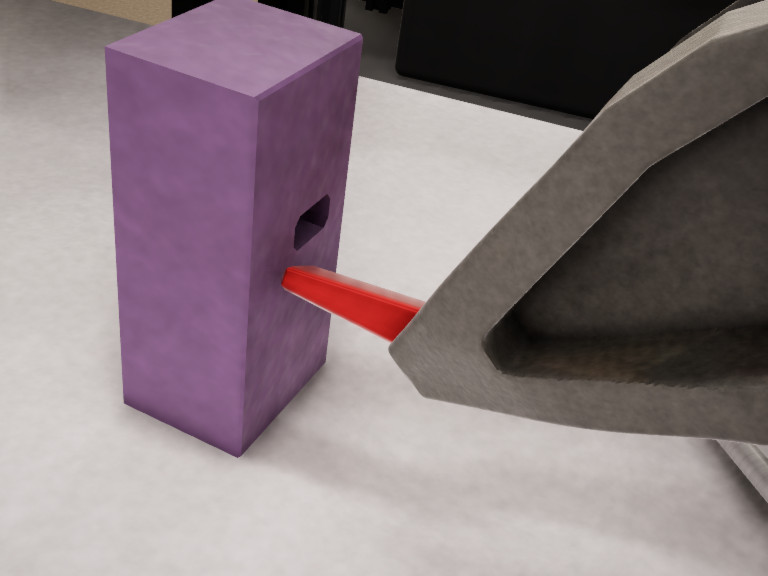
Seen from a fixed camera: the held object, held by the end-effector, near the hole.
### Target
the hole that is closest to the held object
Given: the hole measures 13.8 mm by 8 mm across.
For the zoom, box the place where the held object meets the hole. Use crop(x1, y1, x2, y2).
crop(170, 140, 460, 430)
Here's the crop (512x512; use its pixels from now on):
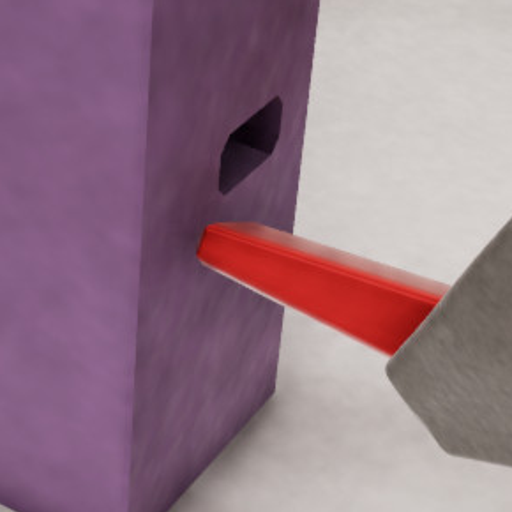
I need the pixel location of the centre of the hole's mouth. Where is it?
(251, 145)
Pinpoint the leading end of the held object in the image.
(217, 238)
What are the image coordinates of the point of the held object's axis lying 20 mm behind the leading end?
(383, 307)
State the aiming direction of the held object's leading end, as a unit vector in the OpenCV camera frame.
[-0.88, -0.36, 0.30]
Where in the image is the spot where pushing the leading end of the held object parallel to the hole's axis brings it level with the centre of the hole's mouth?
(192, 228)
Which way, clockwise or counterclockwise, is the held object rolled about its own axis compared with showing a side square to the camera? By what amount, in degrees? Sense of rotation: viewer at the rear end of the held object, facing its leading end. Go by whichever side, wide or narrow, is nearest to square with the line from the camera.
Counterclockwise, 10 deg
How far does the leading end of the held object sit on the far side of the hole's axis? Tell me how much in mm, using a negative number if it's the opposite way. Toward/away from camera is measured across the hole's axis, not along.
-7
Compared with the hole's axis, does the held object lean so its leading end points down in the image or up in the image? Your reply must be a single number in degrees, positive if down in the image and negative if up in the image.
-1
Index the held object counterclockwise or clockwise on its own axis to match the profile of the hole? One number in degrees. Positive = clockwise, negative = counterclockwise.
-29
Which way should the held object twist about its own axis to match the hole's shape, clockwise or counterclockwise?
Counterclockwise
